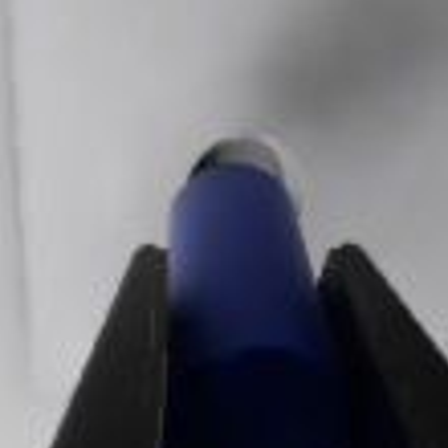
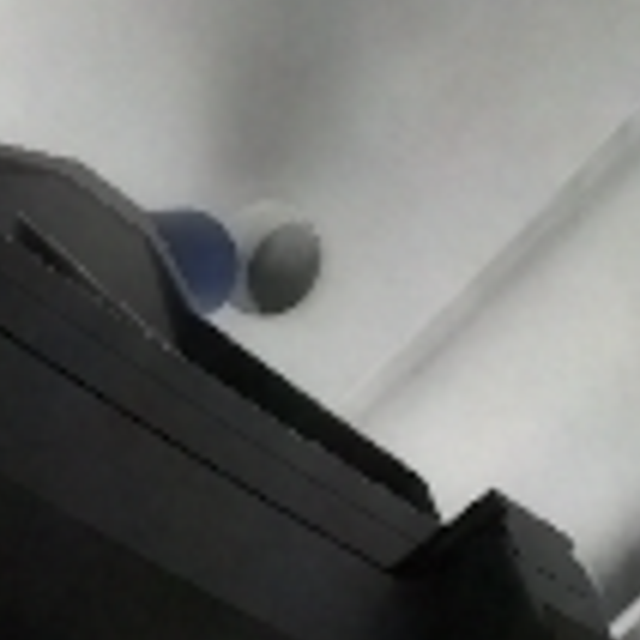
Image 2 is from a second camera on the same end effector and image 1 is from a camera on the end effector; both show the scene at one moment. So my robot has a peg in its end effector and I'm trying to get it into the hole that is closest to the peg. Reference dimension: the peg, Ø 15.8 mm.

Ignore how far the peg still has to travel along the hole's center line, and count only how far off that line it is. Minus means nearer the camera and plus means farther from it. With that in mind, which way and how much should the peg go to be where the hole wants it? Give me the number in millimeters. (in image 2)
-1.9 mm

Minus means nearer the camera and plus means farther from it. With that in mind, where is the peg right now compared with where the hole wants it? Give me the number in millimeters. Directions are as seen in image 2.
+1.9 mm

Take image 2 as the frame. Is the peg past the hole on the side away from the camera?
Yes

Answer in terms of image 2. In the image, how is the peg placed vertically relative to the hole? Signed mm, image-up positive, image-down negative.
-5.1 mm
